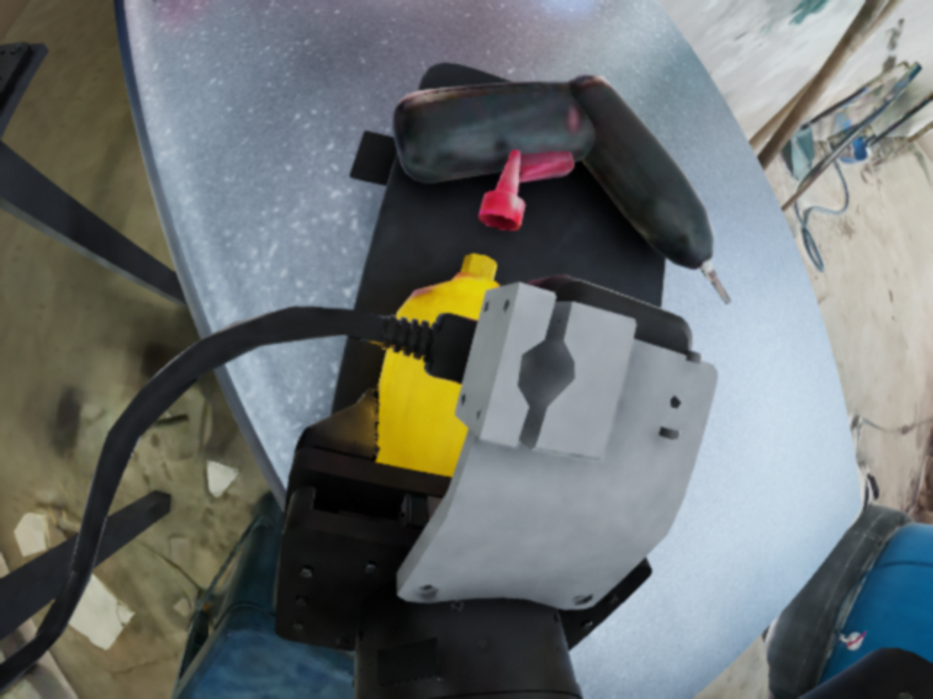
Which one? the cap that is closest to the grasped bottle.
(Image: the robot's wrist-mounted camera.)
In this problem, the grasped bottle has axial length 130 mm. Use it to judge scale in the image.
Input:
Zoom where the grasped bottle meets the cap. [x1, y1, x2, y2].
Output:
[430, 160, 600, 330]
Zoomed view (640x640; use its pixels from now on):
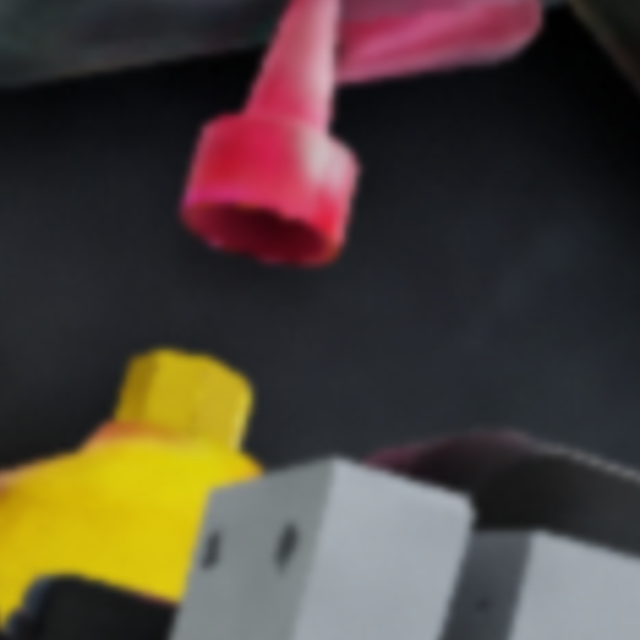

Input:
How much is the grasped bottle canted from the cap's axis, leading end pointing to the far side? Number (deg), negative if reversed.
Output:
8

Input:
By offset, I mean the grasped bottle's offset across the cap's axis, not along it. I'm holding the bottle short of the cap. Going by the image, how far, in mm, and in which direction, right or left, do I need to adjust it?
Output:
3.5 mm, right

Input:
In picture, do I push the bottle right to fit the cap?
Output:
Yes

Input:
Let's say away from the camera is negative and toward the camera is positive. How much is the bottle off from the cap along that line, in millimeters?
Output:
-4.1 mm

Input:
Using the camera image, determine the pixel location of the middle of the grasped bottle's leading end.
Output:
(191, 380)

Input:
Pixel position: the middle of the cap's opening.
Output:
(260, 232)

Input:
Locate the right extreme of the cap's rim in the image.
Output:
(327, 250)

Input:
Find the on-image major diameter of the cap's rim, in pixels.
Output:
138 px

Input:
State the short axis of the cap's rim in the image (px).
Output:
46 px

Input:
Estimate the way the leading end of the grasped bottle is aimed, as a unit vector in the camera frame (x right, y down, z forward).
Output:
[0.24, -0.95, 0.20]

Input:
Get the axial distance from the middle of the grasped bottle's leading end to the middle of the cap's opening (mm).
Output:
19.3 mm

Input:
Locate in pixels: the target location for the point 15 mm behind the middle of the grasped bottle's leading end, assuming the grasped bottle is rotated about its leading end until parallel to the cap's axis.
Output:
(160, 496)

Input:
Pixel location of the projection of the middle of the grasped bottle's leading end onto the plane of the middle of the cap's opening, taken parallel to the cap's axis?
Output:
(229, 235)
